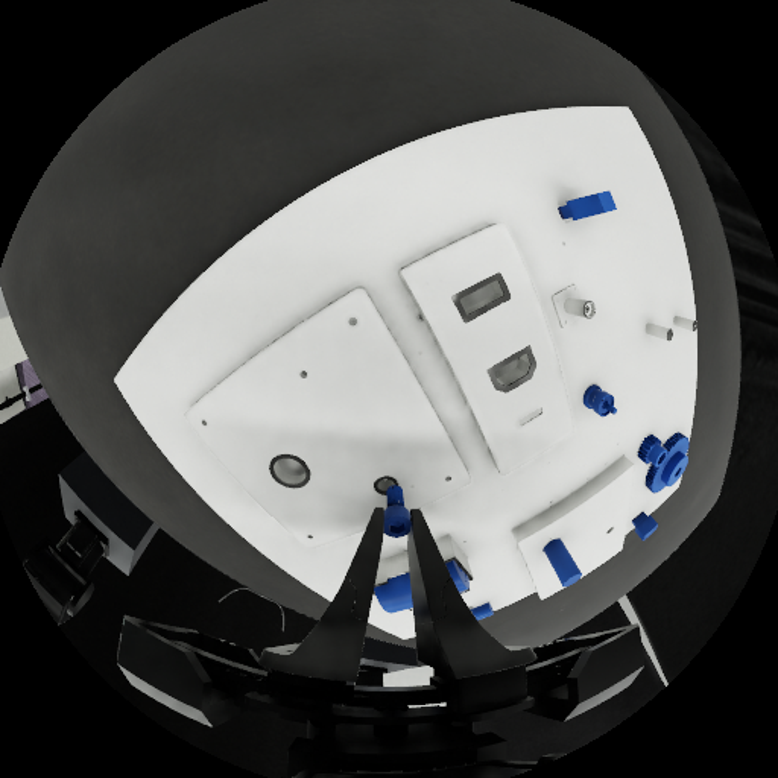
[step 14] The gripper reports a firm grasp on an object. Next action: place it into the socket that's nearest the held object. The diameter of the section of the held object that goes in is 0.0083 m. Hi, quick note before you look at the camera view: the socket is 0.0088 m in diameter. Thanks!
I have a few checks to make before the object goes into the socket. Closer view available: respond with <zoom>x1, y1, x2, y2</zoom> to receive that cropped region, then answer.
<zoom>310, 420, 470, 580</zoom>
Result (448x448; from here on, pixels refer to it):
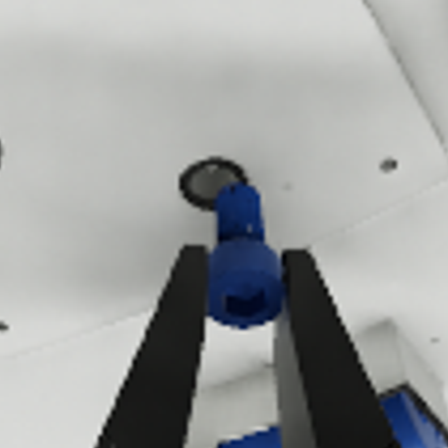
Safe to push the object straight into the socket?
Not yet. Swing the object's tail end 8° farther from the camera, pivoting on its leading end. Shift the object 4.1 mm left and 3.2 mm closer to the camera. Then slide it straight in.
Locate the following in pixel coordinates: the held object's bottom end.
(237, 199)
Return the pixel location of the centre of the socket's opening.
(213, 185)
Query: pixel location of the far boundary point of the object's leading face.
(239, 217)
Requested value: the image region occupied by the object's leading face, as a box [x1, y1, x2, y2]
[214, 180, 260, 217]
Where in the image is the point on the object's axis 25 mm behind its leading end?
(244, 285)
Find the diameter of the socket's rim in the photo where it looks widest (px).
49 px
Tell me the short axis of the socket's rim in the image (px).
36 px
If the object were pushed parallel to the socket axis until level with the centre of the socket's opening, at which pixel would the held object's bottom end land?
(237, 196)
